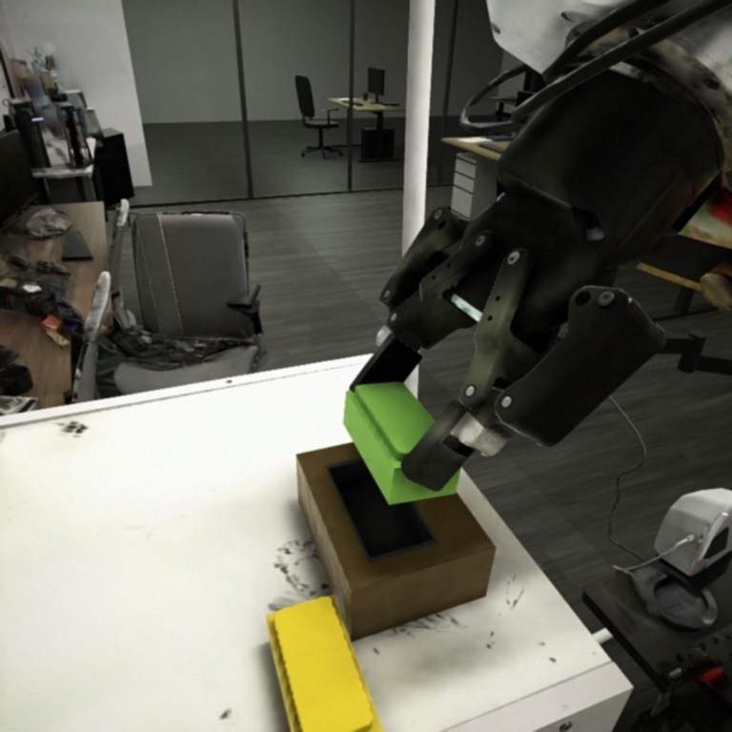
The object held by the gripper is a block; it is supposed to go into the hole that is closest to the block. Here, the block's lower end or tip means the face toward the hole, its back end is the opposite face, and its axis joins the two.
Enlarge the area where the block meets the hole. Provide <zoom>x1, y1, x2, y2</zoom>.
<zoom>260, 390, 520, 650</zoom>
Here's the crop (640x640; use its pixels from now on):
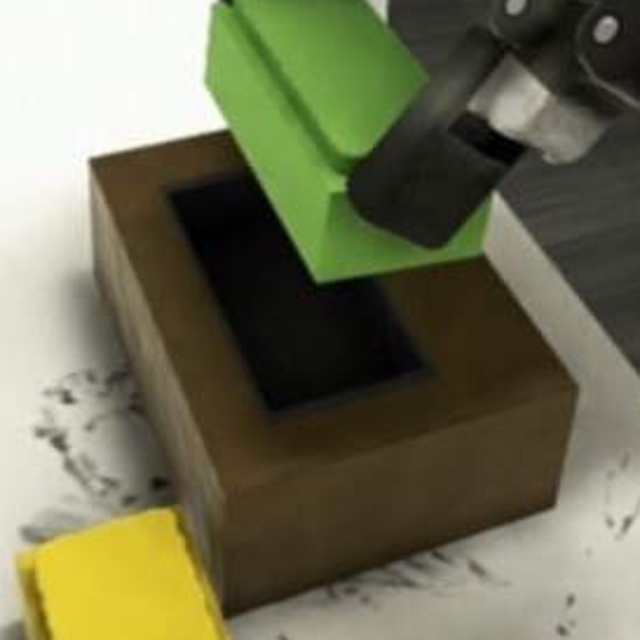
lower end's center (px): (331, 162)
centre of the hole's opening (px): (287, 274)
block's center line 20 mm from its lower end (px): (343, 75)
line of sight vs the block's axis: 55 degrees
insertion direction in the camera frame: [-0.03, 0.86, 0.51]
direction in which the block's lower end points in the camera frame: [-0.10, 0.89, 0.45]
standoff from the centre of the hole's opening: 34.6 mm
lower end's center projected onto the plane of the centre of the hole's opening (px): (322, 291)
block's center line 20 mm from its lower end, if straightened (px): (336, 79)
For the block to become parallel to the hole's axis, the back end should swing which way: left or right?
left
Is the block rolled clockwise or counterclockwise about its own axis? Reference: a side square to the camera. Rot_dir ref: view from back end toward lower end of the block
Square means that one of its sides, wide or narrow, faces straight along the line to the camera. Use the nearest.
counterclockwise
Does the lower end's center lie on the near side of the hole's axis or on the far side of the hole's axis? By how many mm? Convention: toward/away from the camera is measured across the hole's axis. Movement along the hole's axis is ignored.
near side, 4.1 mm
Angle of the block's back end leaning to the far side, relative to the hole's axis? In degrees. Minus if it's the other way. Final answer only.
5
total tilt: 6 degrees
